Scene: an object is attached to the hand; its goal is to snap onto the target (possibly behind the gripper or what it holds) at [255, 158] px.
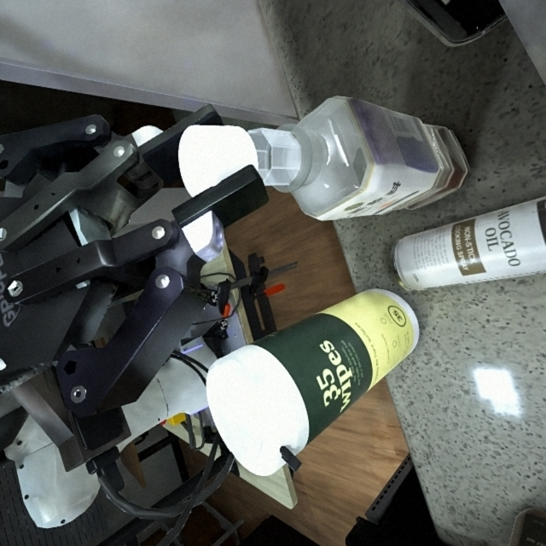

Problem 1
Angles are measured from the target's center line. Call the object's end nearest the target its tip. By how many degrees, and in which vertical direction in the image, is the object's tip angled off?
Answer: 4° up
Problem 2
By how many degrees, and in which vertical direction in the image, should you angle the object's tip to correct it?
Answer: 4° down
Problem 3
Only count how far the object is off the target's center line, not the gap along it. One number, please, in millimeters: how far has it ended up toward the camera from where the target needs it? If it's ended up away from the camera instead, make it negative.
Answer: -2.3 mm
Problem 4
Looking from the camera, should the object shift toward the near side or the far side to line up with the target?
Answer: Near side
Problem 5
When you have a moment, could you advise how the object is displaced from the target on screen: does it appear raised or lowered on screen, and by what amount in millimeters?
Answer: Lowered, 3.3 mm
